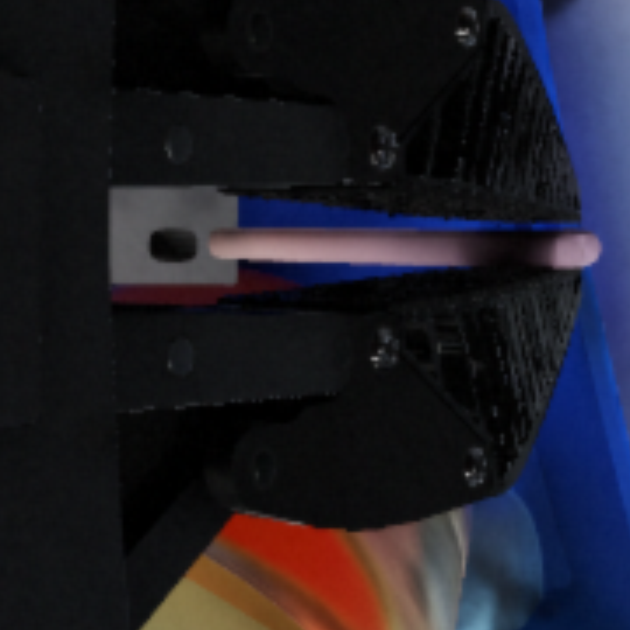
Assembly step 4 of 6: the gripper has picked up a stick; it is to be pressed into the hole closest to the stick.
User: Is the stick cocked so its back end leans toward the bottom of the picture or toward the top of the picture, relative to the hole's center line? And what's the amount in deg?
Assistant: up, 2 degrees

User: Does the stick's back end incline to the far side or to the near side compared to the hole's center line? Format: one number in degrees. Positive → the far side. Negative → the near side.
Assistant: -3

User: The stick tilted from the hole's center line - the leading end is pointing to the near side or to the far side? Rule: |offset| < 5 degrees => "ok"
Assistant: ok

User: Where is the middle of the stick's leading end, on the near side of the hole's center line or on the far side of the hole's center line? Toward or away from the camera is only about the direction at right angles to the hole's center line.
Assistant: far side
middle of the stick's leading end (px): (227, 243)
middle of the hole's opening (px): (173, 245)
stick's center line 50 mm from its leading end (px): (407, 246)
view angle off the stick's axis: 37 degrees
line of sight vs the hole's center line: 38 degrees
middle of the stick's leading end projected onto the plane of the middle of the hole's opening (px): (181, 239)
